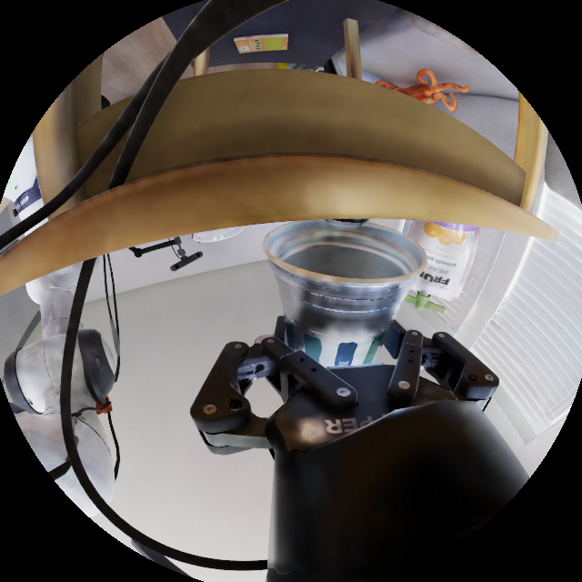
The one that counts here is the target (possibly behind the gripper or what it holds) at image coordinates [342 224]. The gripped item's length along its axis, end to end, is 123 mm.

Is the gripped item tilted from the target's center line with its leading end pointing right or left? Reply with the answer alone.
left
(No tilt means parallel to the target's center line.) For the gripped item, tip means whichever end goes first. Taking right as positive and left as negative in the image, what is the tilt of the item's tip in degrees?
-2°
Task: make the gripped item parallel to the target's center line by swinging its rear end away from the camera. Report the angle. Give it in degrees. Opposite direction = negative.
2
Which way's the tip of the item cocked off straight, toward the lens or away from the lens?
Away
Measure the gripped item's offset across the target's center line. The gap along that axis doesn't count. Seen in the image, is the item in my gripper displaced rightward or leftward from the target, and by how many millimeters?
Rightward, 3 mm
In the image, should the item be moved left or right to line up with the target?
Left
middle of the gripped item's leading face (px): [346, 237]
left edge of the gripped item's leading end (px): [267, 232]
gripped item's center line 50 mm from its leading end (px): [338, 306]
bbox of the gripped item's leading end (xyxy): [262, 217, 428, 281]
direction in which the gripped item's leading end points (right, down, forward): [-0.03, -0.83, -0.56]
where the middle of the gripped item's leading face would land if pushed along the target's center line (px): [347, 225]
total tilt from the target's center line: 3 degrees
